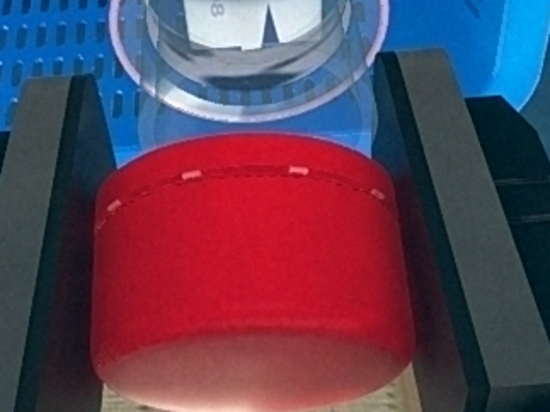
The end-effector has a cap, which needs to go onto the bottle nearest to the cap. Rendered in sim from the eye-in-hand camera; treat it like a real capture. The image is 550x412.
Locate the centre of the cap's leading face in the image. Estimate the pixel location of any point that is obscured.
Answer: (244, 205)
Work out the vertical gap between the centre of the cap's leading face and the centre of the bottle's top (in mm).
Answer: 4.8 mm
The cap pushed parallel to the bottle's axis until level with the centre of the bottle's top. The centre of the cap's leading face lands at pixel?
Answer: (242, 168)
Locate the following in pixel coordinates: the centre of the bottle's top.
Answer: (257, 131)
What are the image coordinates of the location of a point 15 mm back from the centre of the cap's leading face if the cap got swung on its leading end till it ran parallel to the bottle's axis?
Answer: (253, 341)
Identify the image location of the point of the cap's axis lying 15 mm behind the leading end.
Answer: (252, 356)
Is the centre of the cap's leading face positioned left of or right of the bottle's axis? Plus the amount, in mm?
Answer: left, 1.9 mm
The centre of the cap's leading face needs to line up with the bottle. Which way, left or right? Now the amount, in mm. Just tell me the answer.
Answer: right, 1.9 mm
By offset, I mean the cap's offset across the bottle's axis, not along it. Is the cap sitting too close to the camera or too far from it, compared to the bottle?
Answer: Too far
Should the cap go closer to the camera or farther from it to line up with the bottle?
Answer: Closer
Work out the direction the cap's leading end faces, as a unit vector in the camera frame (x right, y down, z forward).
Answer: [-0.03, -0.78, 0.63]
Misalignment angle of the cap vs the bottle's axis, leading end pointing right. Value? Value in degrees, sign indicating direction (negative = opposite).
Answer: 1
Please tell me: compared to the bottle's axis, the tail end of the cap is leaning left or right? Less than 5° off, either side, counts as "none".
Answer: none
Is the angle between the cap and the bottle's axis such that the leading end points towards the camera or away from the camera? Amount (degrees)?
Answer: towards, 13°
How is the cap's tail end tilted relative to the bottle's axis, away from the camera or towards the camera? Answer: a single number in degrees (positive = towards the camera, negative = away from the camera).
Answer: -13
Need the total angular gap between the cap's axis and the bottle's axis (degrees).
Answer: 13°
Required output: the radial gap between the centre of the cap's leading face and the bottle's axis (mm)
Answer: 6.0 mm
